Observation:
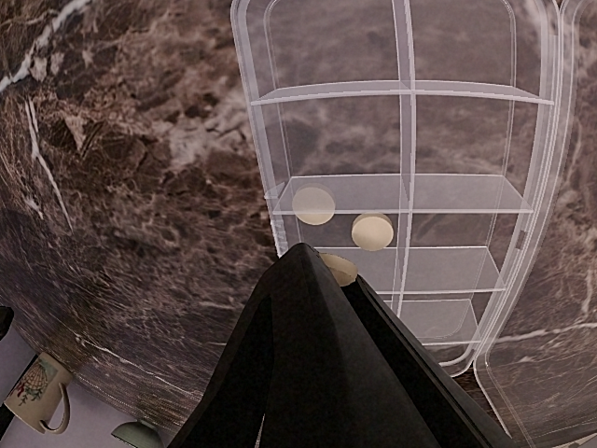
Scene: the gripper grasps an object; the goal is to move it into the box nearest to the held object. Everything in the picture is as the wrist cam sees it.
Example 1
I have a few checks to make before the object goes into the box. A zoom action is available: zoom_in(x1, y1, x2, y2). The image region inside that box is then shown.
zoom_in(150, 50, 470, 370)
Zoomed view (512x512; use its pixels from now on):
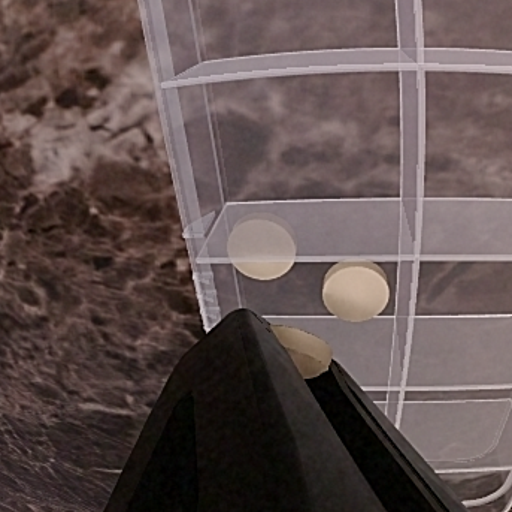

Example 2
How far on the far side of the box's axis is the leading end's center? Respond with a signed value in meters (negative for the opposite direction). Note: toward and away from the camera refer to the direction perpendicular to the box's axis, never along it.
-0.003

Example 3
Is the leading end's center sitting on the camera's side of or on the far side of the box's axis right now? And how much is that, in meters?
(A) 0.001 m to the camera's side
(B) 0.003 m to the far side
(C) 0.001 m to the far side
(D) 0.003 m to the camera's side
D

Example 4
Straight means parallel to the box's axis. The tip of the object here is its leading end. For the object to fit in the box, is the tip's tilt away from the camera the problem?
No

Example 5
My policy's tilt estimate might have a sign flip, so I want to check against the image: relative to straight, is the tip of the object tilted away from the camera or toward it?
The tip is tilted toward the camera.

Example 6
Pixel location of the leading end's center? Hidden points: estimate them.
(292, 334)

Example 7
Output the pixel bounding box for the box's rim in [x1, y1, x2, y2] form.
[197, 261, 413, 387]

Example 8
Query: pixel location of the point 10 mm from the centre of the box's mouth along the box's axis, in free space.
(301, 379)

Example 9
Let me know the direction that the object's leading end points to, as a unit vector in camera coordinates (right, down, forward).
[0.28, -0.85, 0.45]

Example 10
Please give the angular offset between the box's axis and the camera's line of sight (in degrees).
40°

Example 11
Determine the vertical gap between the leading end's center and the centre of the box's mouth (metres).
0.004 m

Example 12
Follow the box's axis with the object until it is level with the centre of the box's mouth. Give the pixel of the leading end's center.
(296, 315)
